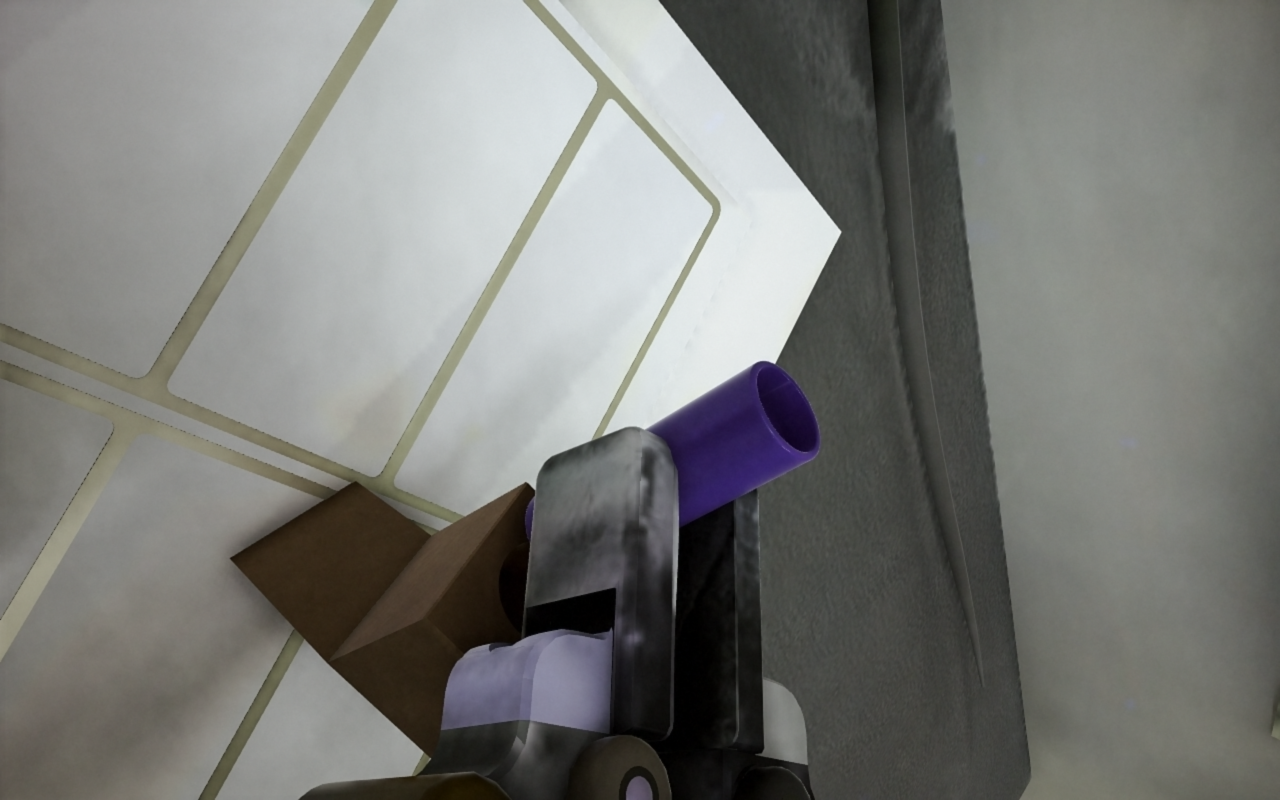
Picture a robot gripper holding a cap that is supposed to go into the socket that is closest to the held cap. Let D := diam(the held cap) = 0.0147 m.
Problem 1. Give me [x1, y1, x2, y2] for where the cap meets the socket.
[420, 260, 920, 760]
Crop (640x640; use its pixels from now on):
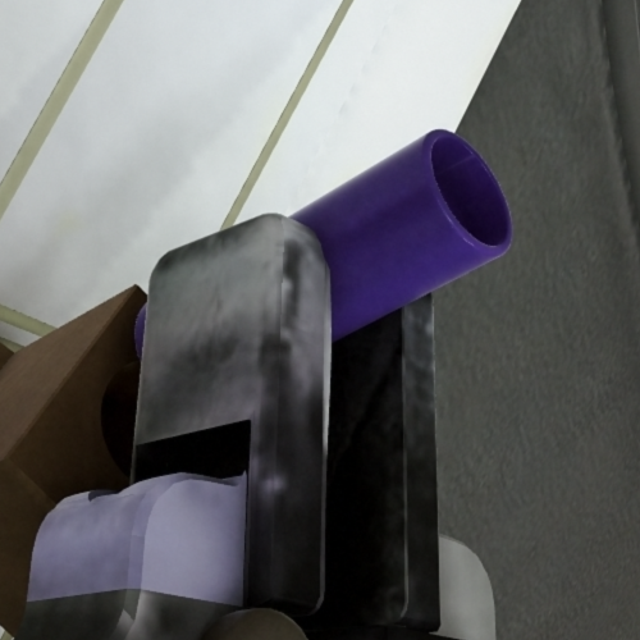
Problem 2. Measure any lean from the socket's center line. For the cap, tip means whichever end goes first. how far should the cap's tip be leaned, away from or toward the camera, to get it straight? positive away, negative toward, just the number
+6°
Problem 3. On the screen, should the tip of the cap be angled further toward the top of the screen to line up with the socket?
Yes
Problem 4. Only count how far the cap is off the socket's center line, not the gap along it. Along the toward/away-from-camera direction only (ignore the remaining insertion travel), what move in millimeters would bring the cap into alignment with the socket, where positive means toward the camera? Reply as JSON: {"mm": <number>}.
{"mm": 5}
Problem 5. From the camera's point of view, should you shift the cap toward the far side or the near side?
The near side
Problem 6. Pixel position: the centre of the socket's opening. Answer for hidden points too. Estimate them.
(156, 424)
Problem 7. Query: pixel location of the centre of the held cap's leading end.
(180, 351)
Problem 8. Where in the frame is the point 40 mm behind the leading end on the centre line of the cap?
(438, 207)
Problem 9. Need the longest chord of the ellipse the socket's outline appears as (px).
135 px
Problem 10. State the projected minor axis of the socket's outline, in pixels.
104 px
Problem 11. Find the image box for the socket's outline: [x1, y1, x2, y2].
[100, 359, 209, 491]
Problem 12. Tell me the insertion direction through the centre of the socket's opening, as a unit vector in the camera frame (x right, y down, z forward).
[-0.66, 0.39, 0.64]
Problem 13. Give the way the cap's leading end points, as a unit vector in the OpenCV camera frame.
[-0.71, 0.45, 0.54]
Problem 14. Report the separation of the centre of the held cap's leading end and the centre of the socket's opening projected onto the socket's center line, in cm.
0.4 cm
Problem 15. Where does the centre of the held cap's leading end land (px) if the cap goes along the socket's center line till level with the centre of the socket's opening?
(161, 360)
